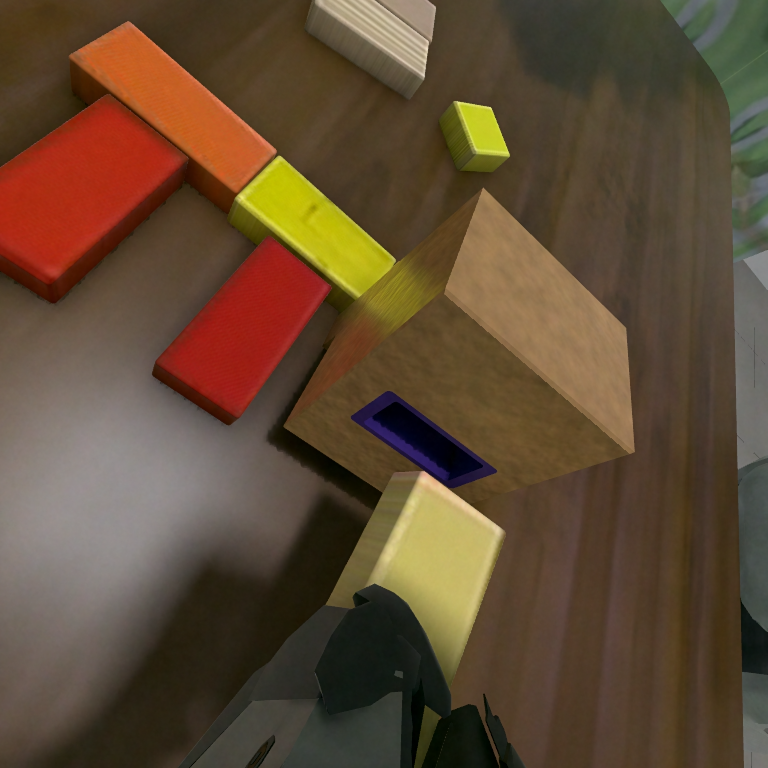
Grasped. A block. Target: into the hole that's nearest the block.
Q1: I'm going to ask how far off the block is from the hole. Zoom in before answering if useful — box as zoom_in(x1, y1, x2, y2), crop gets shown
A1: zoom_in(230, 360, 590, 720)
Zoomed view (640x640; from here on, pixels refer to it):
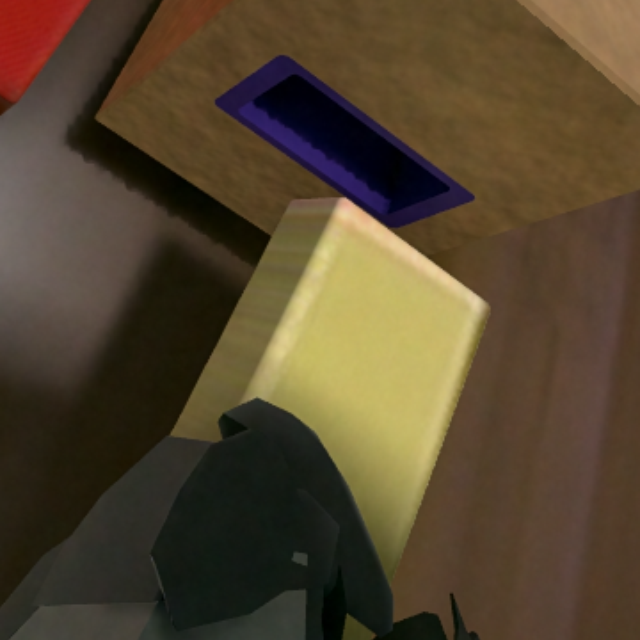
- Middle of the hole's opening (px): (343, 149)
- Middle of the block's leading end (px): (391, 250)
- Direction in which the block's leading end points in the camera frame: [0.45, -0.78, 0.43]
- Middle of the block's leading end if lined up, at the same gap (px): (325, 206)
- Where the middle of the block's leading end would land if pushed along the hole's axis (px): (404, 193)
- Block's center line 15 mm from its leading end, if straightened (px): (367, 349)
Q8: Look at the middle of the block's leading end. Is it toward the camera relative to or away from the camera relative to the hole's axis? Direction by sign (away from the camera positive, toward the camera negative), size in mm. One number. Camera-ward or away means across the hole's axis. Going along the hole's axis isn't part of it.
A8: 6.5
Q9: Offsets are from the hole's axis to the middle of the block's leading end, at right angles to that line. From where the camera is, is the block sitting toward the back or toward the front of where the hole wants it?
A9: back
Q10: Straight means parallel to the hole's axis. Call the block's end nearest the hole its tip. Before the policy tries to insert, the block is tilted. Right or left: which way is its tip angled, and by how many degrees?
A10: Right, 9 degrees
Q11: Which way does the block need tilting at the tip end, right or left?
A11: Left
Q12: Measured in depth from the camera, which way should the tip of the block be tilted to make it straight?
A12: Away from the camera
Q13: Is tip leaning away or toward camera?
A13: toward
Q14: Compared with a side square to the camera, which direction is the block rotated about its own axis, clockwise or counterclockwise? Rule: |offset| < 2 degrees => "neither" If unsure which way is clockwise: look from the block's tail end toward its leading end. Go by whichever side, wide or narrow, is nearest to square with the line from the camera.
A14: Clockwise
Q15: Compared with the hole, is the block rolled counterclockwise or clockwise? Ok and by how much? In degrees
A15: 1 degree clockwise
